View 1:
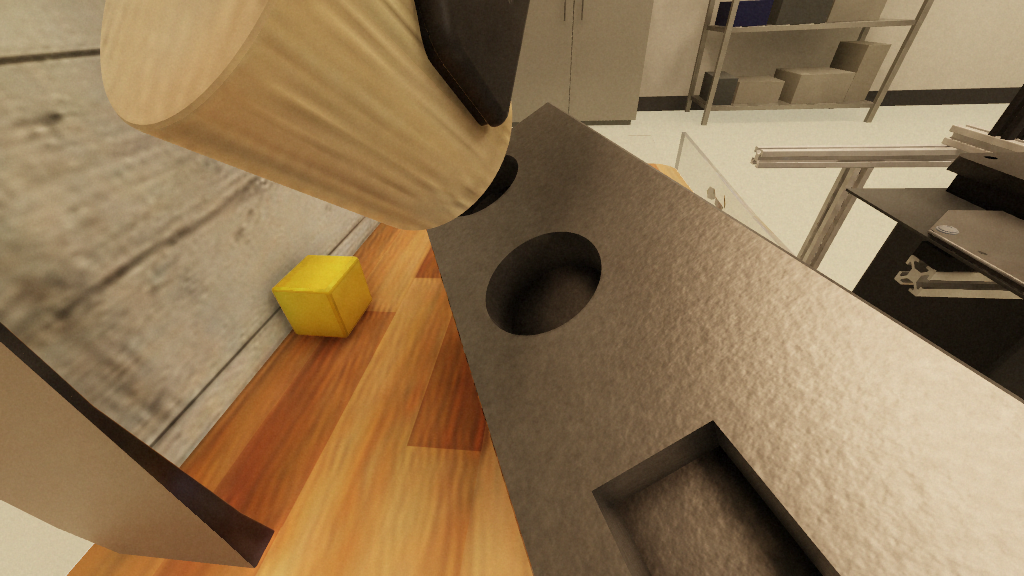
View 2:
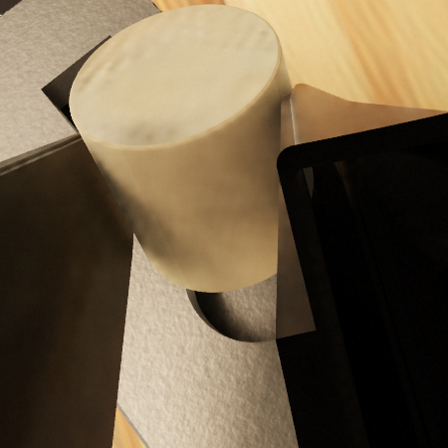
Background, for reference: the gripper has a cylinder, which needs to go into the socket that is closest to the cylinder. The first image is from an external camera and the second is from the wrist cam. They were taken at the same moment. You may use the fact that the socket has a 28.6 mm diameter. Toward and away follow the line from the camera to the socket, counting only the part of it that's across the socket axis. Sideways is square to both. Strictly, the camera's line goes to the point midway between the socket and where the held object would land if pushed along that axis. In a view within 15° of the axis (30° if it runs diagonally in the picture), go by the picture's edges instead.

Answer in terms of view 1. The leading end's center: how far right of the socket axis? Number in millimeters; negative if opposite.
-1.4
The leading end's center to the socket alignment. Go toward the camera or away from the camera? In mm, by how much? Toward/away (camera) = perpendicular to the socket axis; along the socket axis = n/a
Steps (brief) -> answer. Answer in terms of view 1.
Leading end at [428, 139], socket at [539, 279]
Gap along the axis ≈ 39.8 mm
Pushed straight in, it lands at [539, 289]
Its miss has a component of 7.9 px toward the camera
Scale that way ≈ 3.17 px/mm
Offset = 7.9 / 3.17 = 2.5 mm
Answer: 2.5 mm away
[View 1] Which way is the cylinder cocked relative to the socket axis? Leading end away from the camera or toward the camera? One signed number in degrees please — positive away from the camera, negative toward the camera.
27
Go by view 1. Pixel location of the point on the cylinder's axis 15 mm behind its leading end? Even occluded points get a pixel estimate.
[345, 74]
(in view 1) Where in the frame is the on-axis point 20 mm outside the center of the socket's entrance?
[496, 218]
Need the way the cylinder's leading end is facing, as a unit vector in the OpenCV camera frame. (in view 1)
[0.41, 0.11, 0.91]
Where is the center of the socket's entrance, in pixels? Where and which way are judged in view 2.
[253, 268]
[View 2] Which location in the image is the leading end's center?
[230, 214]
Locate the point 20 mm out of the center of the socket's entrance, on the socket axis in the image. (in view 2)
[245, 253]
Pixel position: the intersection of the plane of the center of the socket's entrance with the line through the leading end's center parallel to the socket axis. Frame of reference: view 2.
[249, 254]
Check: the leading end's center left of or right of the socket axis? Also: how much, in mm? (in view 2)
0.7 mm left
